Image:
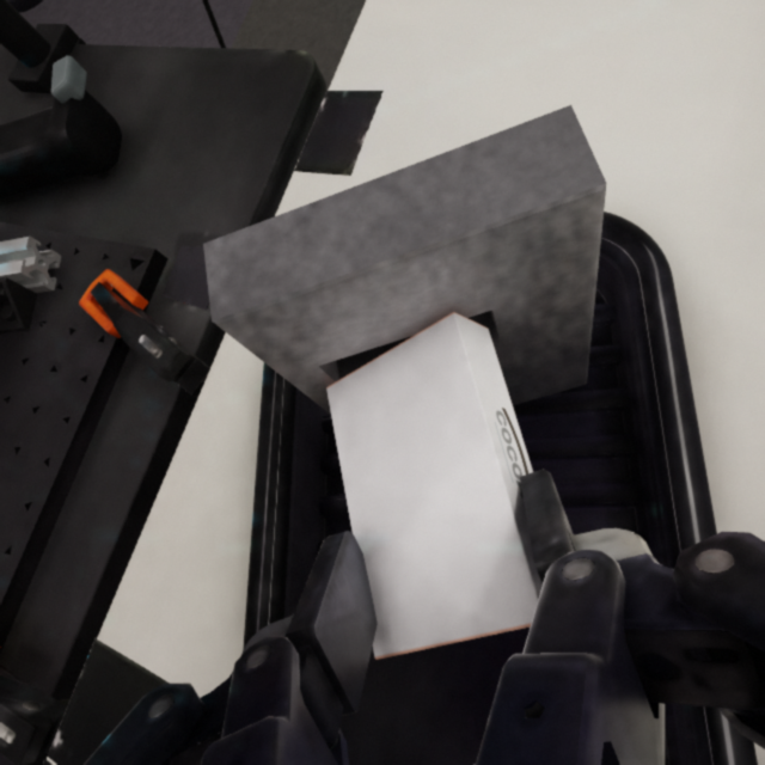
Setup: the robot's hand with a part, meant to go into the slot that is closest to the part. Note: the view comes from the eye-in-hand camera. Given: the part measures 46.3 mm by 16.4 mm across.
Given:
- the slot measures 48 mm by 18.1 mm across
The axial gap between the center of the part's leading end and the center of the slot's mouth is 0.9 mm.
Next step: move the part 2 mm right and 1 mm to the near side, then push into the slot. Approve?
Not yet. Turn the part 25° clockwise, as seen from its back end. Then make that move, and push it straight in.
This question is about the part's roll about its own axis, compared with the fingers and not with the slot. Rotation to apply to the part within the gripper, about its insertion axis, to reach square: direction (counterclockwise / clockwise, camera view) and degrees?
clockwise, 20°
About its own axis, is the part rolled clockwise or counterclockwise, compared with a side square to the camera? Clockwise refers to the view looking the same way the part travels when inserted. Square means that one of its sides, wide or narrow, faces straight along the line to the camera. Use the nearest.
counterclockwise
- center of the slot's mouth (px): (411, 351)
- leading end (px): (403, 358)
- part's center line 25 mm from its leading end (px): (424, 443)
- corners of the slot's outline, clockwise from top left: (318, 366), (492, 309), (499, 338), (341, 387)
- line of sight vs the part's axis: 65°
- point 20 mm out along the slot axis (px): (428, 418)
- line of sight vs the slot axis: 65°
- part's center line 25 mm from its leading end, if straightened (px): (424, 443)
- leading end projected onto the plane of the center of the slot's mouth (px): (403, 355)
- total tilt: 1°
